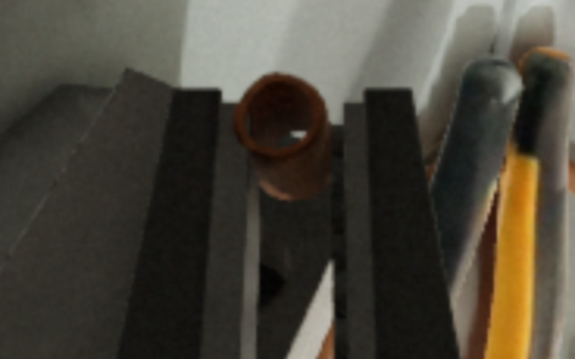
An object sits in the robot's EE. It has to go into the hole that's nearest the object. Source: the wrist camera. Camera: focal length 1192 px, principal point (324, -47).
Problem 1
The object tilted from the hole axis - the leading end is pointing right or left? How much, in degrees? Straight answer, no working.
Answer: right, 7.7°

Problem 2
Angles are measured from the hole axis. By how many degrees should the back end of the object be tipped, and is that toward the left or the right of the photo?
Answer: 7.7°, toward the right.

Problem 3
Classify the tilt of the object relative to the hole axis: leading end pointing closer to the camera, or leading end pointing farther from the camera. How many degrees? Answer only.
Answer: farther, 13.5°

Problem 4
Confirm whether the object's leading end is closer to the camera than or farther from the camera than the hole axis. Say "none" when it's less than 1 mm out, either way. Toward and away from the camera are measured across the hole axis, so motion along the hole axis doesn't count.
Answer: farther

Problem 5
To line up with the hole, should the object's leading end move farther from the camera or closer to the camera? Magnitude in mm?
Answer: closer, 2.5 mm

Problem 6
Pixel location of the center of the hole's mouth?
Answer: (242, 268)

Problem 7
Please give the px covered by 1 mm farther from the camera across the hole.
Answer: 8.1

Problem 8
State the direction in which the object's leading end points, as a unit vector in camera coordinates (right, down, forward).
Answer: [0.08, 0.41, 0.91]

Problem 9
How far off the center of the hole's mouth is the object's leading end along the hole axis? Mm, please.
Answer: 22.6 mm

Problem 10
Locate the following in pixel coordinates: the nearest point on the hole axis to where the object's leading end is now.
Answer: (244, 181)
